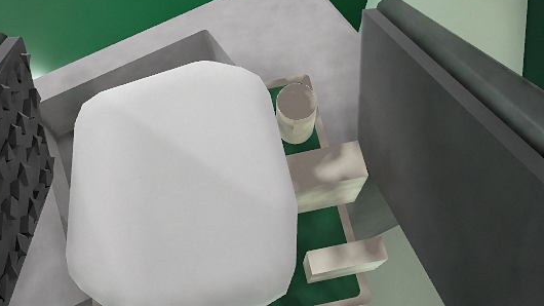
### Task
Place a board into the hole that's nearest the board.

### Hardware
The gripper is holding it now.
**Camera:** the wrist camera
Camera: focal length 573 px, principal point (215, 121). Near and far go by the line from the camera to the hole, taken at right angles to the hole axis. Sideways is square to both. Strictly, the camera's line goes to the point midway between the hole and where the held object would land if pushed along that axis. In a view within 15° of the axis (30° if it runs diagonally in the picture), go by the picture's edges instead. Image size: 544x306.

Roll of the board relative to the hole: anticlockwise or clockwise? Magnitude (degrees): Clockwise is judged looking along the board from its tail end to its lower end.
clockwise, 14 degrees

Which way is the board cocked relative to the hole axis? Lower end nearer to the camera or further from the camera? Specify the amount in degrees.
further, 17 degrees

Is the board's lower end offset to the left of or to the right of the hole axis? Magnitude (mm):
right, 5 mm

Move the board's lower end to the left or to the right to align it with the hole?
left

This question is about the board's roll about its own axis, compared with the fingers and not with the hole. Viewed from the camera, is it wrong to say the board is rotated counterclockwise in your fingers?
No

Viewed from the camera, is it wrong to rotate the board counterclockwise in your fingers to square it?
Yes

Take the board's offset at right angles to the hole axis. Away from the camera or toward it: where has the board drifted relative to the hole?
Toward it

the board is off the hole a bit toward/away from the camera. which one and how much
toward, 29 mm
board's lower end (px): (216, 207)
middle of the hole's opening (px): (150, 126)
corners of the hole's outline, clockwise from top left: (31, 105), (212, 25), (292, 150), (69, 255)
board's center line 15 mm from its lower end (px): (205, 183)
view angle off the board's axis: 14 degrees
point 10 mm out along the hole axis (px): (134, 94)
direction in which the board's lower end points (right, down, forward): [0.10, 0.36, 0.93]
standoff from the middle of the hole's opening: 8 mm
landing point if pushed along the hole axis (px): (225, 229)
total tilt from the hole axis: 17 degrees
